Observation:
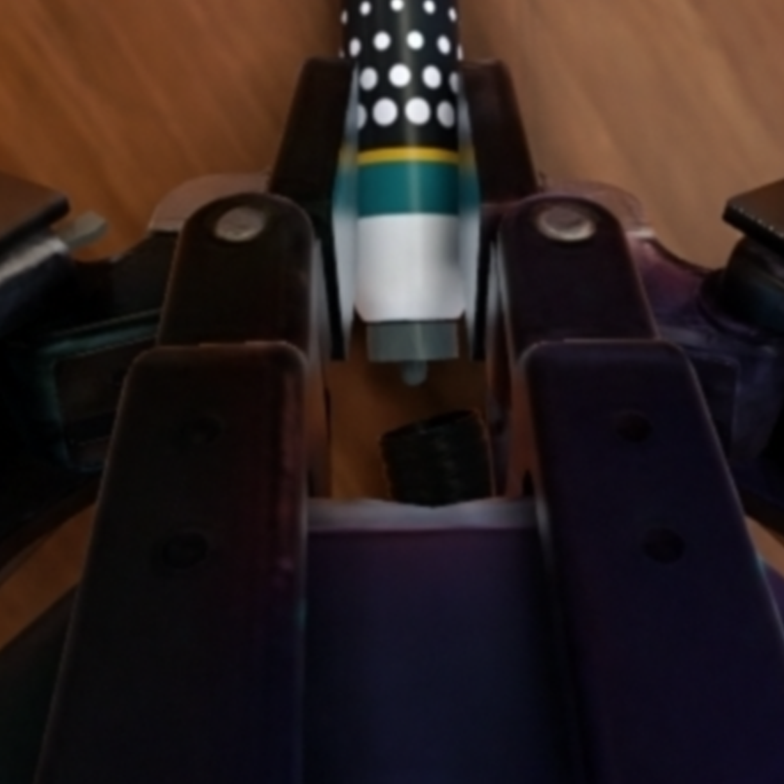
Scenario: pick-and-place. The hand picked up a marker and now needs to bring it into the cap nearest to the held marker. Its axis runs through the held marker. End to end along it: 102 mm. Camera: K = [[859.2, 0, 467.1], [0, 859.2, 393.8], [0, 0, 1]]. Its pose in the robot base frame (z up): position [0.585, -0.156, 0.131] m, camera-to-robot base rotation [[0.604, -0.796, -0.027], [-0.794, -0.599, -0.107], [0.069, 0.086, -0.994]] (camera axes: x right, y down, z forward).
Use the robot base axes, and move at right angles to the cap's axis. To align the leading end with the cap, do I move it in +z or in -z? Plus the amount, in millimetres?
Unclear from this view: somewhere between 5.0 mm -z and 7.0 mm +z. A closer look or another angle would help.
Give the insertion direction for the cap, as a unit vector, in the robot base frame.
[-0.60, -0.80, 0.00]
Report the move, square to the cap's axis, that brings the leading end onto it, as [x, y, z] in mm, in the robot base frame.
[0.2, -0.1, -0.1]
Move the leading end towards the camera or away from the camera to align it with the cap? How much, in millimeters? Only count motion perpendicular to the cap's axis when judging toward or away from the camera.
Can't tell exactly from this view: probably between 10.0 mm towards and 2.0 mm away. I'd look again from closer, or from another side.
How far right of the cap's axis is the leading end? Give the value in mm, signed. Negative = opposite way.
-0.2
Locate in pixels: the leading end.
(414, 385)
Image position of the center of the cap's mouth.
(427, 424)
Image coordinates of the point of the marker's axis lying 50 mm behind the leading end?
(399, 24)
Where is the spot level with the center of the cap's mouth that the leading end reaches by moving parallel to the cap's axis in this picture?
(425, 424)
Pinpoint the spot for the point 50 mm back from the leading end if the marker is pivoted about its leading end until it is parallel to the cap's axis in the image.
(312, 34)
